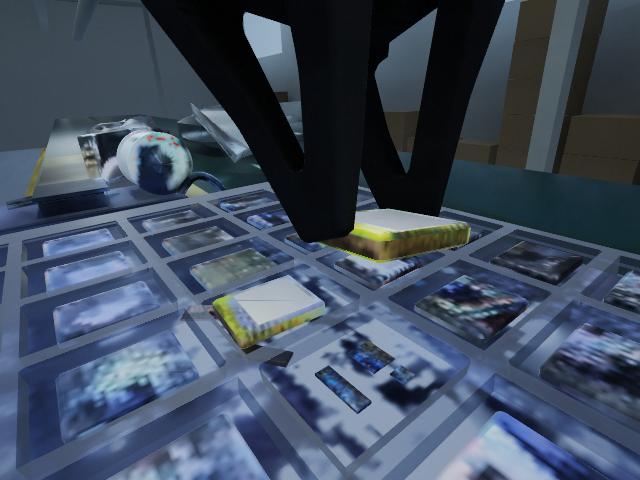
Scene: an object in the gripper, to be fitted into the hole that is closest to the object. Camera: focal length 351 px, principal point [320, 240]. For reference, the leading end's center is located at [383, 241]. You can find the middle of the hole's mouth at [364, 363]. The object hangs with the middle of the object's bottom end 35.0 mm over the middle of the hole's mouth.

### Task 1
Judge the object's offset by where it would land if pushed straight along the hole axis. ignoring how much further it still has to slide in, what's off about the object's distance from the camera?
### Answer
it's too far

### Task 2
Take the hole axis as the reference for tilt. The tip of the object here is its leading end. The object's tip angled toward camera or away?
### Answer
toward
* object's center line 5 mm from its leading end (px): [385, 220]
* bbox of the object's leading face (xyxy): [296, 226, 471, 265]
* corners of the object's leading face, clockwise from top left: [296, 237], [387, 226], [471, 245], [378, 265]
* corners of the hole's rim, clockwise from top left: [256, 366], [375, 303], [473, 359], [345, 468]
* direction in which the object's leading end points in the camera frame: [-0.05, 0.97, 0.23]
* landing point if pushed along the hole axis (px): [379, 357]
